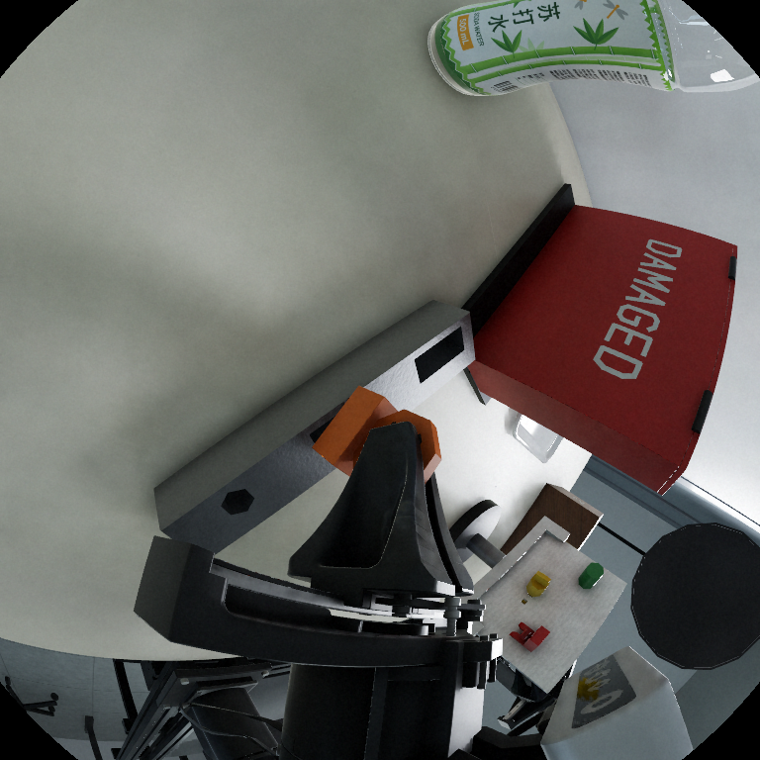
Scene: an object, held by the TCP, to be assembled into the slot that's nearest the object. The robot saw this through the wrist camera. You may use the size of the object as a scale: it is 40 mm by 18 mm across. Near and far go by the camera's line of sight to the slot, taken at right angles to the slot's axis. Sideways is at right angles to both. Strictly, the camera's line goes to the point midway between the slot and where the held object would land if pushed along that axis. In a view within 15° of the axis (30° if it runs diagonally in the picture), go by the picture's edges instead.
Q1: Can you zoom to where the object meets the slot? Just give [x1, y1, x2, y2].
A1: [220, 300, 440, 520]
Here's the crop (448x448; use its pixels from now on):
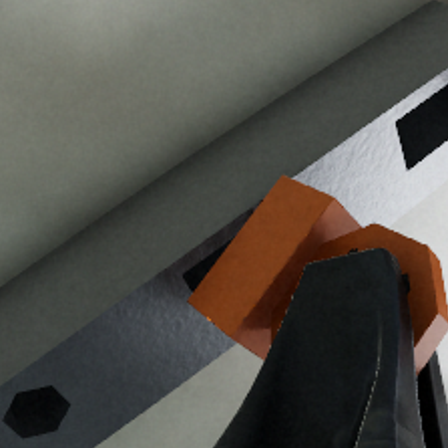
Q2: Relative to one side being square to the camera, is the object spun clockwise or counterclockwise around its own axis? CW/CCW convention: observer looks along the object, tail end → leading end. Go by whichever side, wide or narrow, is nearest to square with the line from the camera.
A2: Clockwise
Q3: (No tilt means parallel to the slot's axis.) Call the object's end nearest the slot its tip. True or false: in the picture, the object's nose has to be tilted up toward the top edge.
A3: True
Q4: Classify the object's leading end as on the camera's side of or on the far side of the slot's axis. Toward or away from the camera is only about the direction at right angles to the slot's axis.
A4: Camera's side
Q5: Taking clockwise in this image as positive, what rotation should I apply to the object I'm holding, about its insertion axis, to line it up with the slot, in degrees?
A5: +16°
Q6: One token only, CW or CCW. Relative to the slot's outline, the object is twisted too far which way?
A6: CCW
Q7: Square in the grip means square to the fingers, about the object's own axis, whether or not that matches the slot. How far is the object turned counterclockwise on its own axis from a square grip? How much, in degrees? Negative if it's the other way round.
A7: 1
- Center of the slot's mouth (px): (257, 253)
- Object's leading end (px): (255, 255)
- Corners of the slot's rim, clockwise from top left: (181, 275), (307, 184), (326, 233), (209, 320)
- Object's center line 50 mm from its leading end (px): (390, 336)
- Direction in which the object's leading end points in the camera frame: [-0.62, -0.23, 0.75]
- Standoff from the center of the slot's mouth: 5 mm
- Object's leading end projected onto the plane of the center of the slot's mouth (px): (246, 246)
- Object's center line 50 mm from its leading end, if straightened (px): (379, 369)
